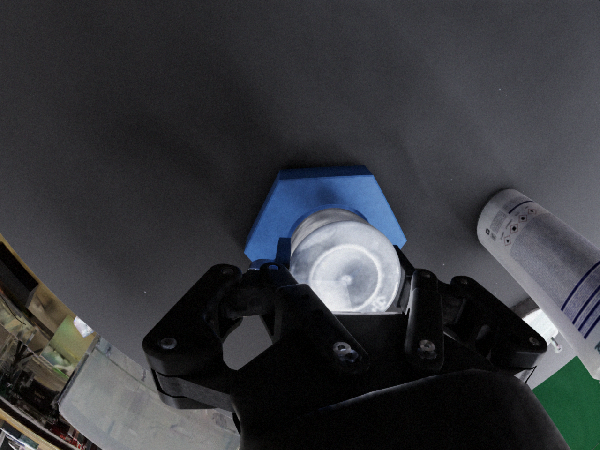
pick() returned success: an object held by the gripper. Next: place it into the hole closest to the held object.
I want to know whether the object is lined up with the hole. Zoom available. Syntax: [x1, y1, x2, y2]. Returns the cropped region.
[260, 180, 440, 360]
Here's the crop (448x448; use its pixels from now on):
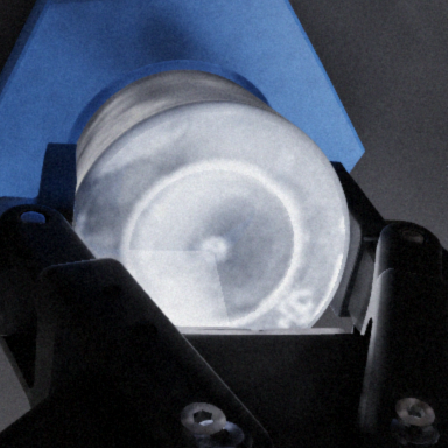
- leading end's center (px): [175, 188]
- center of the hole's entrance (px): [168, 168]
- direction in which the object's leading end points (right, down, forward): [-0.02, -0.17, 0.98]
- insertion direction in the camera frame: [-0.05, -0.46, 0.88]
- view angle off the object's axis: 18 degrees
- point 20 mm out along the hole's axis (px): [179, 210]
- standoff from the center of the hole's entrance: 0.0099 m
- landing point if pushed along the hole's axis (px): [170, 168]
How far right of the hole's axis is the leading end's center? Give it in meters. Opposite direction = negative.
0.0004
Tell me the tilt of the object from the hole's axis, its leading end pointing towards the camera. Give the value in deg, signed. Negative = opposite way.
-18
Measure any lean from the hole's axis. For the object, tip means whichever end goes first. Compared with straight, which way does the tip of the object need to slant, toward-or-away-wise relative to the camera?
Toward the camera
